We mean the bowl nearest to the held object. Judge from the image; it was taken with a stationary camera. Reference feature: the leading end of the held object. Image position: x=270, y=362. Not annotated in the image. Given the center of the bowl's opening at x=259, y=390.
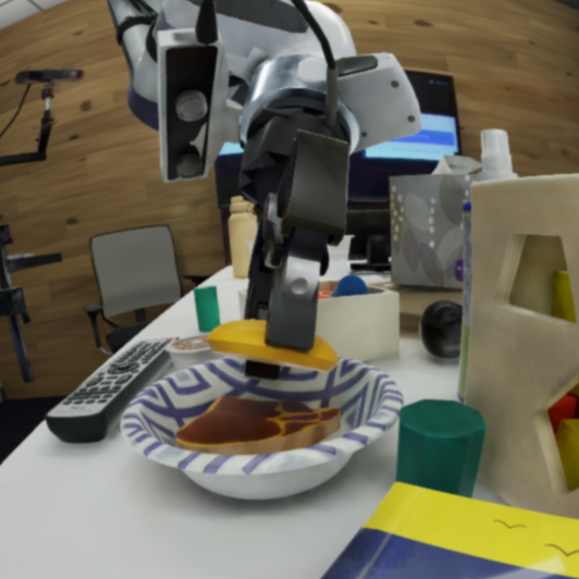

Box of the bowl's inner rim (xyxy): [138, 354, 384, 454]
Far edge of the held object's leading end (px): x=264, y=363
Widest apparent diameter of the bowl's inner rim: 247 px
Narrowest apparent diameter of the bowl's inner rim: 97 px
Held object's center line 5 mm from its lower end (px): x=271, y=353
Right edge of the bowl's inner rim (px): x=379, y=379
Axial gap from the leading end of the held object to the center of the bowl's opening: 13.7 mm
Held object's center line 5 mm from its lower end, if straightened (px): x=269, y=353
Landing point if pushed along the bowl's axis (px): x=272, y=386
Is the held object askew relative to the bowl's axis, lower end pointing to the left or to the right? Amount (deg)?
Left, 16 degrees
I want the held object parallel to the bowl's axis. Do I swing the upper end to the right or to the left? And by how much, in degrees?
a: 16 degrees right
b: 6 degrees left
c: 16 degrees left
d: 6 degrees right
c
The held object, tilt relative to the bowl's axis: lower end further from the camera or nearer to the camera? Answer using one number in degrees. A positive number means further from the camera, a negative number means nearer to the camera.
-20
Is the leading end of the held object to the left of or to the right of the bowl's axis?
Right
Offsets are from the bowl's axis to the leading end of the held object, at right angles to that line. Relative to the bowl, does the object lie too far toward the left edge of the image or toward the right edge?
It lies too far toward the right edge.
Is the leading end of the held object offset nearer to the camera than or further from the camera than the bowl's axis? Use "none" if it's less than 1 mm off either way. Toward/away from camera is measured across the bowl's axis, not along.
Further
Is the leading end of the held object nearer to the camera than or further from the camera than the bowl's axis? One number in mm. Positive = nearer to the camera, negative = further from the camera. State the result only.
-4.2
